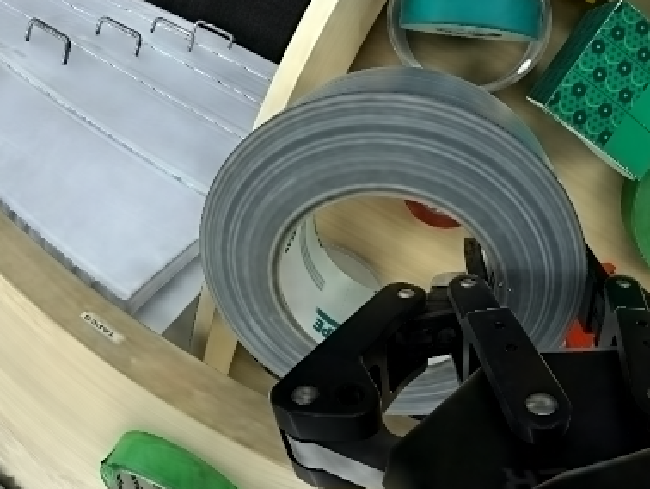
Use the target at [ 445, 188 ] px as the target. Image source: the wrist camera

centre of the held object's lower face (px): [399, 227]
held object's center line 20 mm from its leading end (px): [393, 252]
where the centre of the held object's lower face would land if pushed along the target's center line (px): [417, 180]

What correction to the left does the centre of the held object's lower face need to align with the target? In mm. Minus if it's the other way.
-18

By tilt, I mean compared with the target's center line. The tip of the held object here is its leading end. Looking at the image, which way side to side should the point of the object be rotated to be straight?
Right

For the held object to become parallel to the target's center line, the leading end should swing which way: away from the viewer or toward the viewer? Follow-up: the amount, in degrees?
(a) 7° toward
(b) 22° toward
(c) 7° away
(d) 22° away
c

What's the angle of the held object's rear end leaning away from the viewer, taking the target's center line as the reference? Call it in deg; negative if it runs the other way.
+7
